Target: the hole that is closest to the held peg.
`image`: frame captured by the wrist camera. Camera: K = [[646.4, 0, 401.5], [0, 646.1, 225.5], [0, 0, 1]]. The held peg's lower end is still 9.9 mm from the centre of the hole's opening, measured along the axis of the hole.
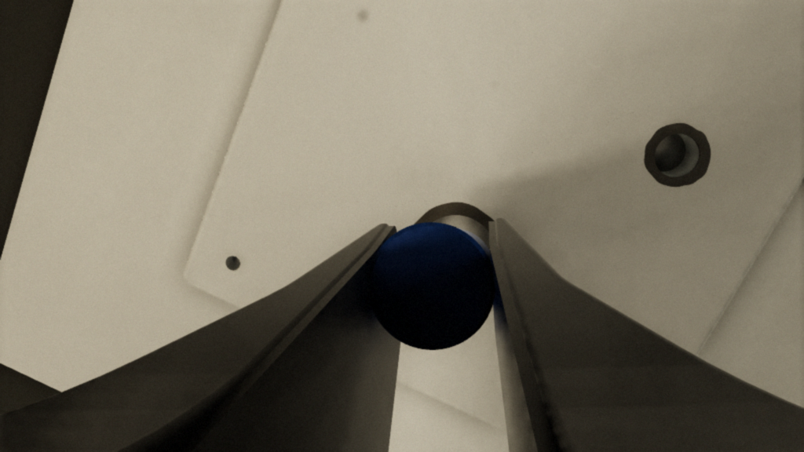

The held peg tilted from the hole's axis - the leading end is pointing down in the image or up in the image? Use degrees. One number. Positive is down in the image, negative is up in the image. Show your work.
Leading end at [453, 268]
30 mm back along its center line: [441, 276]
If it were straight, that would be at [444, 319]
The difference has a component of 41.4 px up in the image
At about 6.11 px/mm, that's 41.4 / 6.11 = 6.8 mm
Its rear end leans asin(6.8 / 30) = 13° that way, so its leading end points down in the image
Final answer: +13
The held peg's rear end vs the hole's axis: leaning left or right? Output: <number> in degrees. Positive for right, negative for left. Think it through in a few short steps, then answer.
Leading end at [453, 268]
30 mm back along its center line: [441, 276]
If it were straight, that would be at [444, 319]
The difference has a component of 3.4 px left
At about 6.4 px/mm, that's 3.4 / 6.4 = 0.5 mm
Its rear end leans asin(0.5 / 30) = 1° that way, so its leading end points right
Final answer: -1
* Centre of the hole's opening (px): [455, 253]
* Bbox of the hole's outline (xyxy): [416, 215, 495, 291]
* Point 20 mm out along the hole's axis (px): [450, 280]
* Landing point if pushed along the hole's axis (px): [455, 255]
